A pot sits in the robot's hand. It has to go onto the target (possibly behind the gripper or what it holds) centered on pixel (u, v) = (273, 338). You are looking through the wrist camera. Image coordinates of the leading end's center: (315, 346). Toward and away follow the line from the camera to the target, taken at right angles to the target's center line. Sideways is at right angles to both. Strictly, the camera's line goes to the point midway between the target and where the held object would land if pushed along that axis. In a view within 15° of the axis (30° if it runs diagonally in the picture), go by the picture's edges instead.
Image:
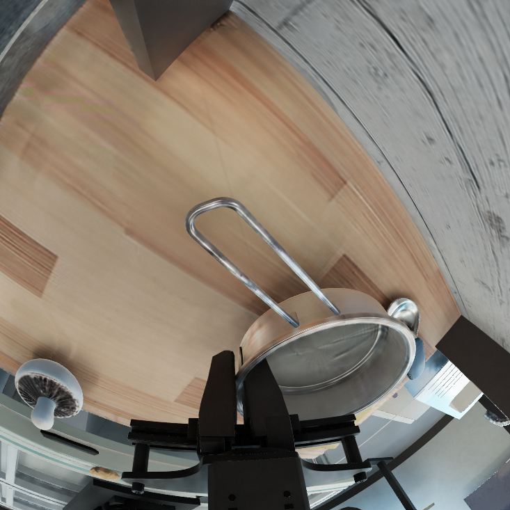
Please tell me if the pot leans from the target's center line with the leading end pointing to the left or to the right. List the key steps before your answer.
Leading end at (315, 346)
30 mm back along its center line: (330, 389)
If it were straight, that would be at (340, 384)
The difference has a component of 11.3 px to the left
At about 2.0 px/mm, that's 11.3 / 2.0 = 5.6 mm
Its rear end leans asin(5.6 / 30) = 11° that way, so its leading end points to the right
Final answer: right
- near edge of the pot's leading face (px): (289, 296)
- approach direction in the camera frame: [-0.30, -0.42, 0.86]
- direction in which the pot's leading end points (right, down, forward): [-0.14, -0.53, 0.84]
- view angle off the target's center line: 45°
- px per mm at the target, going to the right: 1.6
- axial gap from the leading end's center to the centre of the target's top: 22.3 mm
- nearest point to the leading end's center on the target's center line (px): (285, 362)
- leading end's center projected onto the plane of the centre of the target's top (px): (300, 324)
